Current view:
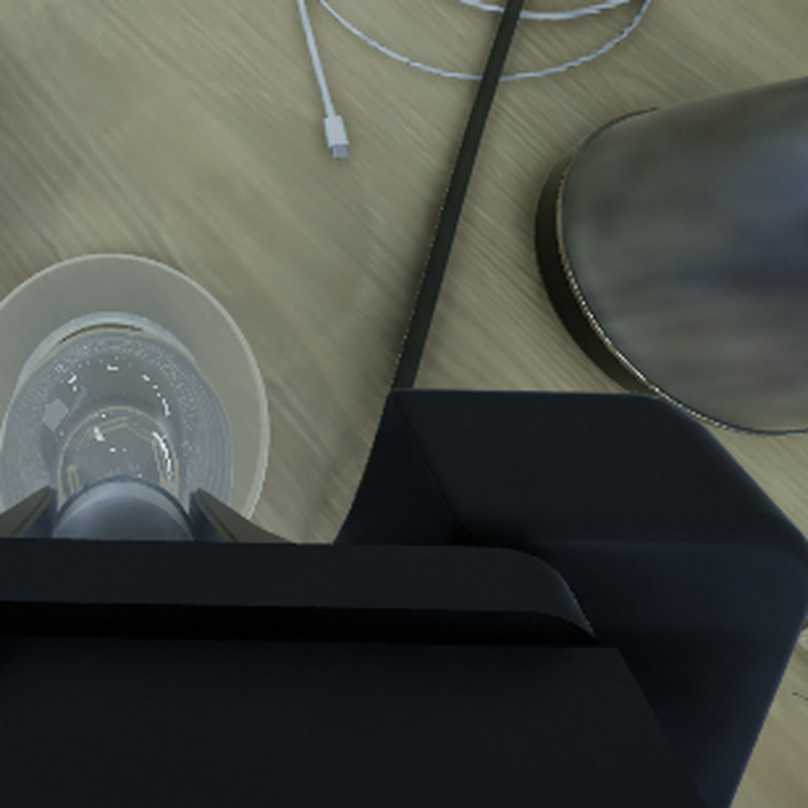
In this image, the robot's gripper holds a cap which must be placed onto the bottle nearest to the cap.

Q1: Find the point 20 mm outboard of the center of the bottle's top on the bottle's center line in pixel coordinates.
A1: (121, 490)

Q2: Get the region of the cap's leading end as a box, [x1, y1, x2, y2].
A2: [40, 474, 203, 669]

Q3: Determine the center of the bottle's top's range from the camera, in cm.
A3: 18.0 cm

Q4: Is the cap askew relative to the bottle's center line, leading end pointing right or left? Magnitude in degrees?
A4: Hard to tell from this view: probably between 8° left and 29° right. A closer look or another angle would help.

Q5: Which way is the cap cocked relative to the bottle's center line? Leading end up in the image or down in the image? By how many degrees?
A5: Unclear from this view: somewhere between 34° up and 3° down. I'd look again from closer, or from another side.

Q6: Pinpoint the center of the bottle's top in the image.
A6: (119, 477)

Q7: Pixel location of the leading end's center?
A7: (121, 567)

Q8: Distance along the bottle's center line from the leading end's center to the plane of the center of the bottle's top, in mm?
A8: Can't tell exactly from nearly end-on: about 17 to 36 mm. A side view would settle it.

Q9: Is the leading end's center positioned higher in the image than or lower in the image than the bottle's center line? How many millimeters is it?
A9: lower, 12 mm

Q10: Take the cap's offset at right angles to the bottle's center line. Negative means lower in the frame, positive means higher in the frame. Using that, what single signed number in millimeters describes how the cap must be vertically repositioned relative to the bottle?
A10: +12 mm

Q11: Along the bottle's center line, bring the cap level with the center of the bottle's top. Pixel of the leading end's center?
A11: (120, 544)

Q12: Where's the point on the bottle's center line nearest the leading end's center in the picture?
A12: (121, 490)
